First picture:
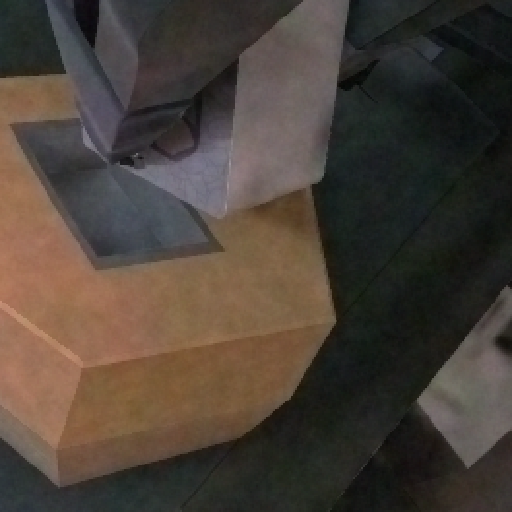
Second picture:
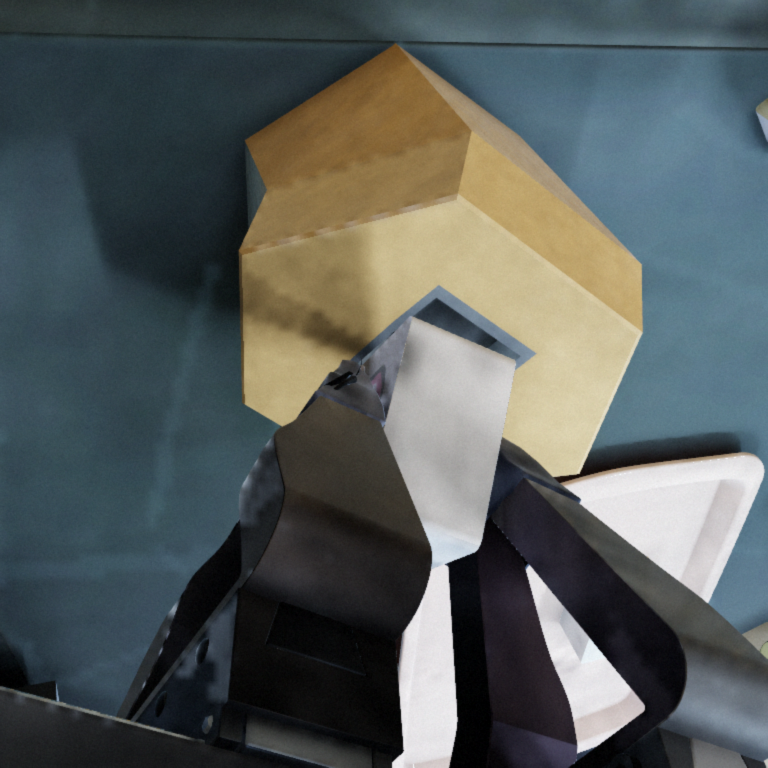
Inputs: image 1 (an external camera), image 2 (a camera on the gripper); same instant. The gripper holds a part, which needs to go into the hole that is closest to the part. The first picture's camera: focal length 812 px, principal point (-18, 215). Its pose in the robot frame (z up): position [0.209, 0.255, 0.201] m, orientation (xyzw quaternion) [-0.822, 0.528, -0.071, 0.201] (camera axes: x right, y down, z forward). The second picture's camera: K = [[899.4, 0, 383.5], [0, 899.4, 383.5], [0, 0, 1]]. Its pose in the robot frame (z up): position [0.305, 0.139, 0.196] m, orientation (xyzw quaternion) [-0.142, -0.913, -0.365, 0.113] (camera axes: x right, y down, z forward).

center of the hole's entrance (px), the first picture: (109, 182)
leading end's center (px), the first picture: (193, 164)
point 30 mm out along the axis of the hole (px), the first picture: (149, 43)
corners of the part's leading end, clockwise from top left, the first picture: (83, 145), (170, 119), (321, 186), (224, 222)
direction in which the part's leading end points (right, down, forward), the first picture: [0.06, 0.88, 0.47]
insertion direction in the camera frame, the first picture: [-0.13, 0.76, 0.64]
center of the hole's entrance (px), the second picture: (422, 373)
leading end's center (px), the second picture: (424, 371)
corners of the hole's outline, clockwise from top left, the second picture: (330, 387), (434, 296), (522, 357), (411, 437)
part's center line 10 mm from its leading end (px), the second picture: (412, 416)
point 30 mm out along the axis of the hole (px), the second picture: (398, 482)
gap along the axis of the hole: 13 mm
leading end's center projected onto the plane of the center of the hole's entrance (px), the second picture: (433, 325)
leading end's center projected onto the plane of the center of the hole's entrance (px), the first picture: (172, 222)
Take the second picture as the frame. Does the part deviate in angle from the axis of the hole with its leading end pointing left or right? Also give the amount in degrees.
1.5° right
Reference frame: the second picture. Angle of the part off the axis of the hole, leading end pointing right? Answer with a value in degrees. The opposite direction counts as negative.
1.5
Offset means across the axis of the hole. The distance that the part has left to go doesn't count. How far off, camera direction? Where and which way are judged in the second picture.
15 mm too close to the camera.
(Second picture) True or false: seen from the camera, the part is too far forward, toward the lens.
True
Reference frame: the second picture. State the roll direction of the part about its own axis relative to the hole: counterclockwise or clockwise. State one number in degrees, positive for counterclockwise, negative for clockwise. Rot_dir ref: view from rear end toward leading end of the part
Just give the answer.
10.3
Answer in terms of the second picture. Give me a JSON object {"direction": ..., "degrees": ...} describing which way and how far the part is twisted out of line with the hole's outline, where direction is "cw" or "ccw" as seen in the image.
{"direction": "ccw", "degrees": 10.3}
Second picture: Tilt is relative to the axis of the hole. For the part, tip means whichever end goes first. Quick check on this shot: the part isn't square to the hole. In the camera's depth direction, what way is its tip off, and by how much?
Toward the camera, 15.9°
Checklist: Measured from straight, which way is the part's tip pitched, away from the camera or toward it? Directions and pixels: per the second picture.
The tip is pitched 15.9° toward the camera.
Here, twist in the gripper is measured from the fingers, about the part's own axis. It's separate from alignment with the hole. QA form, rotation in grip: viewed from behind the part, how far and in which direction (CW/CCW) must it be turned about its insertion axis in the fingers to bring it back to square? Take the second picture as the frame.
6.9° CW
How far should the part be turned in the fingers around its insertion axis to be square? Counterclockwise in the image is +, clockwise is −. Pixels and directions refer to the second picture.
-6.9°
